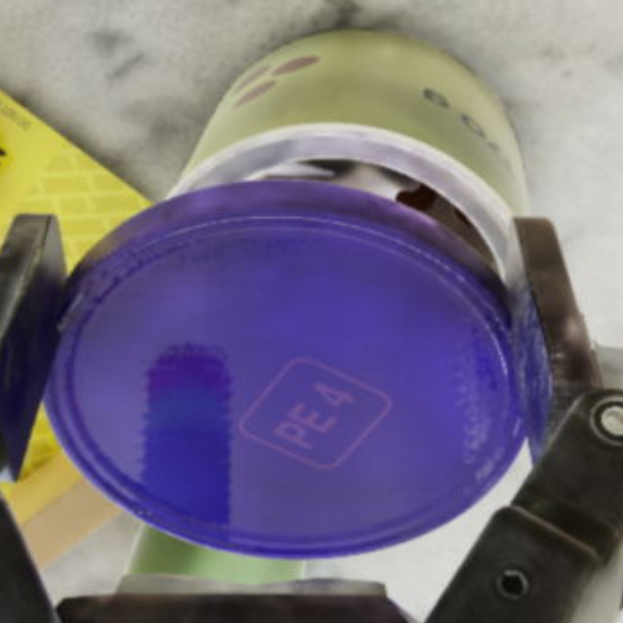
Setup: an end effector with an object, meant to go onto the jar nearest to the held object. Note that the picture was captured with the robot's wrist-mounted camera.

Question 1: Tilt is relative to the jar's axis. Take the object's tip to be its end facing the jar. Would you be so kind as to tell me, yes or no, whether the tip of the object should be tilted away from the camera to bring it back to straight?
Yes
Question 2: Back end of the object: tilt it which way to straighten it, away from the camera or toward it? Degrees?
Toward the camera, 10°
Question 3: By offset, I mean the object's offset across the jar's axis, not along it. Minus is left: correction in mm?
7.1 mm
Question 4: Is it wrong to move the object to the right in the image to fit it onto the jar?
No
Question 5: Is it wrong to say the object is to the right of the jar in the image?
Yes
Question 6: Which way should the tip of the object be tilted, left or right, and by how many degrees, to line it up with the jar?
Right, 7 degrees
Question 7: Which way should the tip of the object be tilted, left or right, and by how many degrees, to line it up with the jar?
Right, 7 degrees
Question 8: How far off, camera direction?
4.1 mm too close to the camera.
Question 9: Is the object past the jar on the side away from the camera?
No
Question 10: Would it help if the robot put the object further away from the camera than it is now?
Yes
